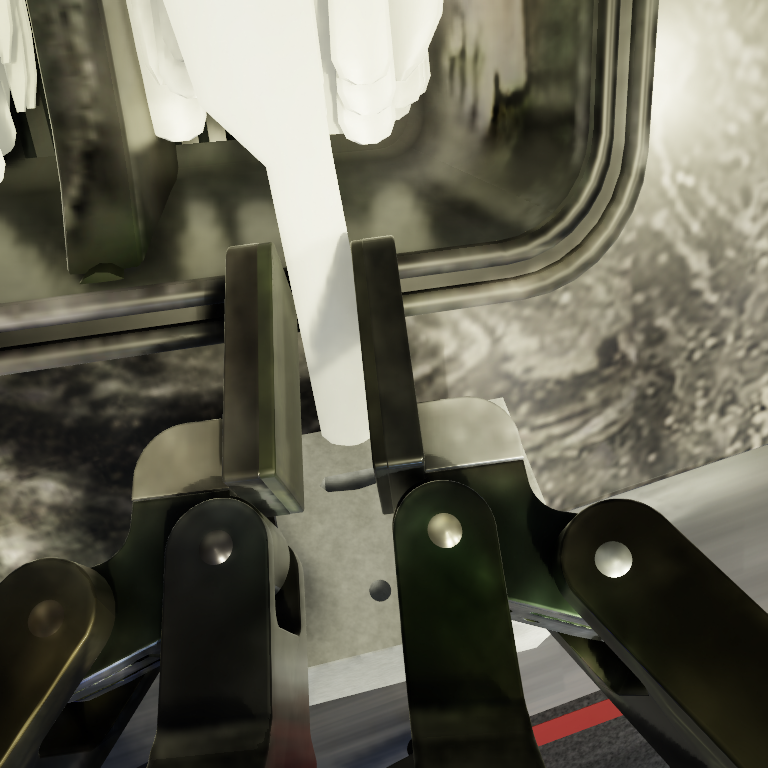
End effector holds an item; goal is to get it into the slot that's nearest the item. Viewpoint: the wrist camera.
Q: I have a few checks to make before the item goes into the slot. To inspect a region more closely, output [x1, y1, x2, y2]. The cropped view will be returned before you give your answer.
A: [230, 240, 490, 500]
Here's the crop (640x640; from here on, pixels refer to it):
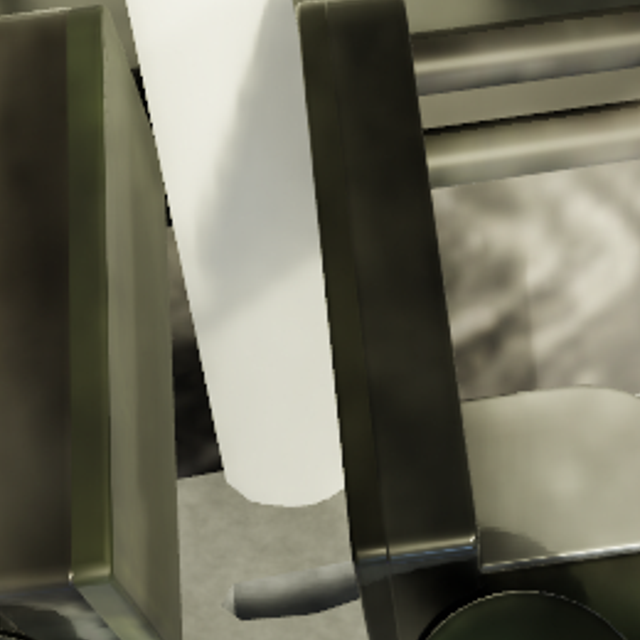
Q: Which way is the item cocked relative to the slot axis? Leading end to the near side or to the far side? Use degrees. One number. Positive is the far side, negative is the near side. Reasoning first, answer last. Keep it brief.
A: If it were straight, the item would be seen about 29° from end-on
It's seen about 34° from end-on
Its rear end leans 34 - 29 = 5° to the far side, so its leading end points to the near side
=> -5
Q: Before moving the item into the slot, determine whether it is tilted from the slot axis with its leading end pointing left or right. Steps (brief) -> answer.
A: Leading end at (311,497)
50 mm back along its center line: (205,62)
If it were straight, that would be at (323,104)
The difference has a component of 120.6 px left
At about 16.07 px/mm, that's 120.6 / 16.07 = 7.5 mm
Its rear end leans asin(7.5 / 50) = 9° that way, so its leading end points right
=> right
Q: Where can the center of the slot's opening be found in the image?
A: (304,592)
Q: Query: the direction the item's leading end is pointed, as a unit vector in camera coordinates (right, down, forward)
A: [0.10, 0.62, 0.78]
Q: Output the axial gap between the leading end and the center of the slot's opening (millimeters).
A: 19.0 mm
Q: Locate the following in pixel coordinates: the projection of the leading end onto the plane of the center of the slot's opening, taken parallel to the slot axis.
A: (309,592)
